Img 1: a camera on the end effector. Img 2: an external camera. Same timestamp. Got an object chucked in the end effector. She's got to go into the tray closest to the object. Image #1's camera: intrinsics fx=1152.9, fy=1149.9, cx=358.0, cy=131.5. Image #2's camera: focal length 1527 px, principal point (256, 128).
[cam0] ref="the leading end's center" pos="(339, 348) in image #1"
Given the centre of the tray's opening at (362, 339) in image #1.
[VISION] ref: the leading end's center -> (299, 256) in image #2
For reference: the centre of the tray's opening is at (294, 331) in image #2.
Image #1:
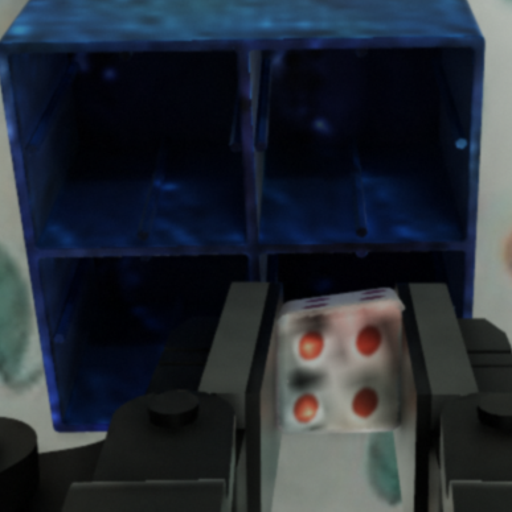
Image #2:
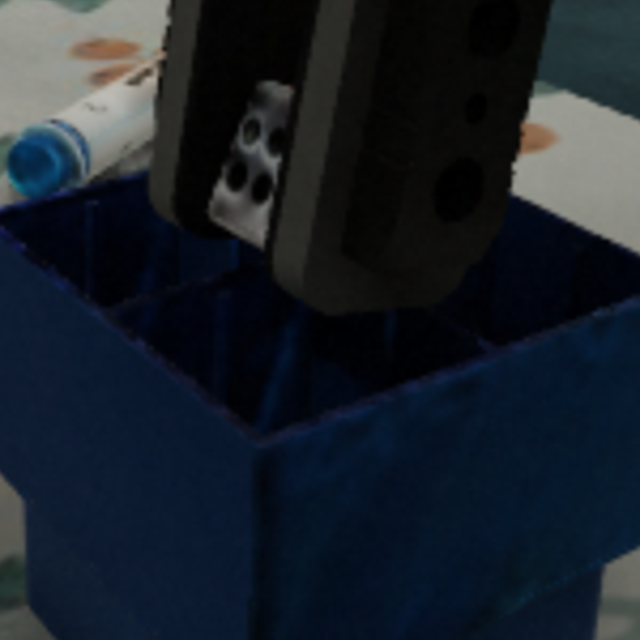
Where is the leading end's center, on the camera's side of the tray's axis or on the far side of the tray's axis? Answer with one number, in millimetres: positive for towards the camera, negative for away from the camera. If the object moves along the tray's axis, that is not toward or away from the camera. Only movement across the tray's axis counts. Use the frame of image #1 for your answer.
3.2
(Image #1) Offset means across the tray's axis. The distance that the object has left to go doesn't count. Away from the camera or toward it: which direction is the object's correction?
Away from the camera.
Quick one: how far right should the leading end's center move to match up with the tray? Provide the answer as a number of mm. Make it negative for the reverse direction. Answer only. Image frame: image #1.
3.3
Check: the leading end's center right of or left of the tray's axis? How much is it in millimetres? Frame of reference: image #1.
left, 3.3 mm
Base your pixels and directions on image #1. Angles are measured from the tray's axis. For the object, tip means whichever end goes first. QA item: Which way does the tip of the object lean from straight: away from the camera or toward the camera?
The tip leans 26° away from the camera.
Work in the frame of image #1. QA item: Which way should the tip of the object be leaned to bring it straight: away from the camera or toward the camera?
The tip should be leaned 26° toward the camera.
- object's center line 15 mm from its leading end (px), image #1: (340, 366)
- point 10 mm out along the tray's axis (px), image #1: (365, 381)
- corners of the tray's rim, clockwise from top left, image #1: (258, 254), (466, 250), (458, 418), (264, 423)
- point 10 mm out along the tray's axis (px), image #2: (297, 245)
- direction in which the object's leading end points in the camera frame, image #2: [-0.37, 0.93, 0.07]
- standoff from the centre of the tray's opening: 6.5 mm
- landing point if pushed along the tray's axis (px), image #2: (297, 310)
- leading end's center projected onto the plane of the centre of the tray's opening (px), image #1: (338, 322)
